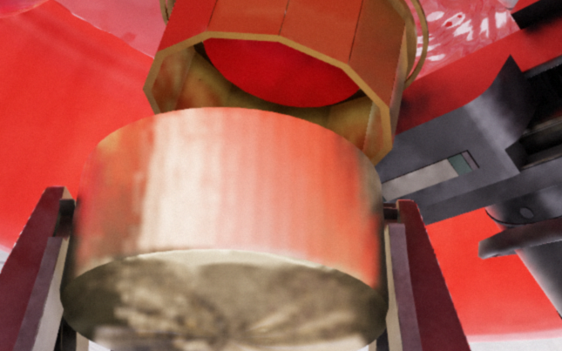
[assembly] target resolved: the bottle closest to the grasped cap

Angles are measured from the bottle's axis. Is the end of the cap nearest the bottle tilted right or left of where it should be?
left

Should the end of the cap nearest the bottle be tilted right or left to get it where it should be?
right

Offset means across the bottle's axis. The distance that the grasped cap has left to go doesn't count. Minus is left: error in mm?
-2.1 mm

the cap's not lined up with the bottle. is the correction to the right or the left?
to the right

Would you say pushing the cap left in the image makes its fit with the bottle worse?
Yes

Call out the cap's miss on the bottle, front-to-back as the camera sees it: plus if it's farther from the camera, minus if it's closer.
+3.9 mm

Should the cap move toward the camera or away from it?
toward

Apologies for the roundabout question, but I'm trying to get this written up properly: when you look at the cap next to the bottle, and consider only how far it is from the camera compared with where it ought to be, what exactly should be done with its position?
Move it closer to the camera
